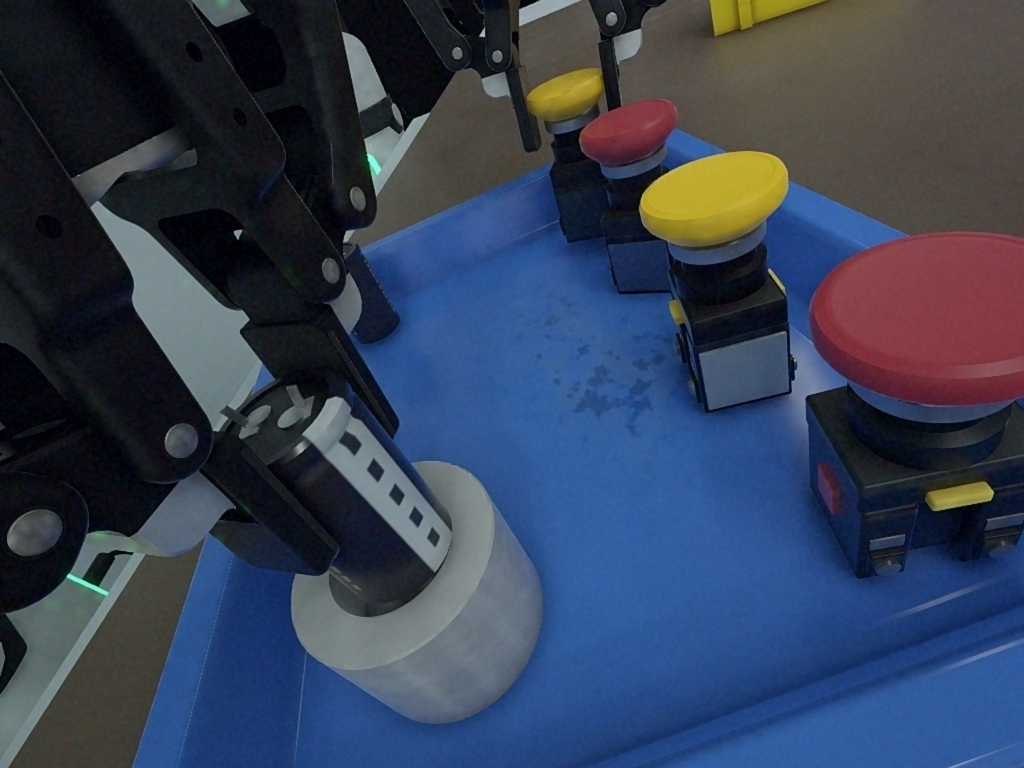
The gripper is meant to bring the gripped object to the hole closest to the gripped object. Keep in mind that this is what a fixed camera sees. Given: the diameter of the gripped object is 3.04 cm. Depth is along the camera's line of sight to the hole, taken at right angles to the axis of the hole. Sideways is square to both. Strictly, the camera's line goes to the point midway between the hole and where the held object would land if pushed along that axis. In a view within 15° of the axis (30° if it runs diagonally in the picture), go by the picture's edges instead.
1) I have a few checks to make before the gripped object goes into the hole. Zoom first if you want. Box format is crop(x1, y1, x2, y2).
crop(200, 350, 530, 680)
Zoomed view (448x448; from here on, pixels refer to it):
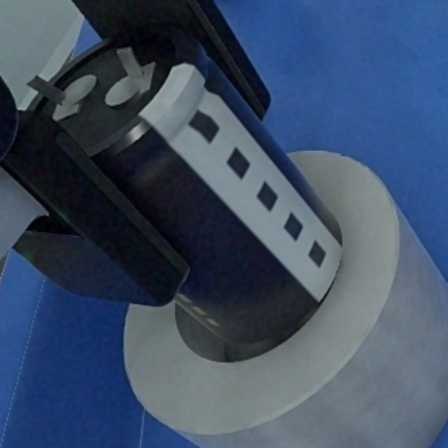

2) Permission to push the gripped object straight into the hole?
Not yet. Shift the gripped object 2.2 mm to the left and 3.1 mm away from the viewer. Then push it straight in.

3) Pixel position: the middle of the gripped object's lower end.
x=272, y=267

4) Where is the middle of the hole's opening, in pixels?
x=257, y=269

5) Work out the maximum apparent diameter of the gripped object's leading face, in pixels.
168

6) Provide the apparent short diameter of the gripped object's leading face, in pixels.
114

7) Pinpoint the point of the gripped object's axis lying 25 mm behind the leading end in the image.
x=201, y=194

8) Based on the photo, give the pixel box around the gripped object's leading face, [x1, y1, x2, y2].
[202, 200, 344, 345]

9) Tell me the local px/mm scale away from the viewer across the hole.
3.7

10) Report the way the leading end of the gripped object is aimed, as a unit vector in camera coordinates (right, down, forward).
[0.35, 0.70, 0.62]

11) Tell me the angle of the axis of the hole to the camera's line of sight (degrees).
44

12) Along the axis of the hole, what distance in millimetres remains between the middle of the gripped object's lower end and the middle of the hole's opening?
0.6 mm

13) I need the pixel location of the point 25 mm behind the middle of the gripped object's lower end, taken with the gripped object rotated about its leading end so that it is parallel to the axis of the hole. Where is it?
x=203, y=193

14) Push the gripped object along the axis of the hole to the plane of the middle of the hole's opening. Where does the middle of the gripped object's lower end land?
x=274, y=269

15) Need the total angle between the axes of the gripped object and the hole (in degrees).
1
